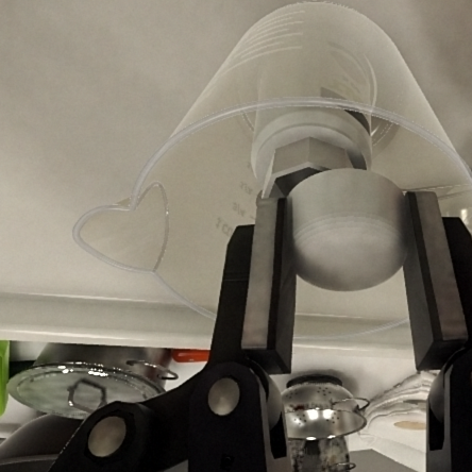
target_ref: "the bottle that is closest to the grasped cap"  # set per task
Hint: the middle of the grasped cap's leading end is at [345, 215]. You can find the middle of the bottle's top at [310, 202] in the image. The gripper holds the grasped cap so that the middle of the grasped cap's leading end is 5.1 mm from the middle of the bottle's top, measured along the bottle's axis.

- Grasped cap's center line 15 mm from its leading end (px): [347, 262]
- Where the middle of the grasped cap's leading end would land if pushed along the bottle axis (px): [344, 202]
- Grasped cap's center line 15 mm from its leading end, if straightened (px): [347, 260]
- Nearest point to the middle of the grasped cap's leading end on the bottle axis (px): [309, 215]

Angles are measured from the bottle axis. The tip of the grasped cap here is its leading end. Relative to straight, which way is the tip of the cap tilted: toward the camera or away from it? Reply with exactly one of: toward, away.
toward
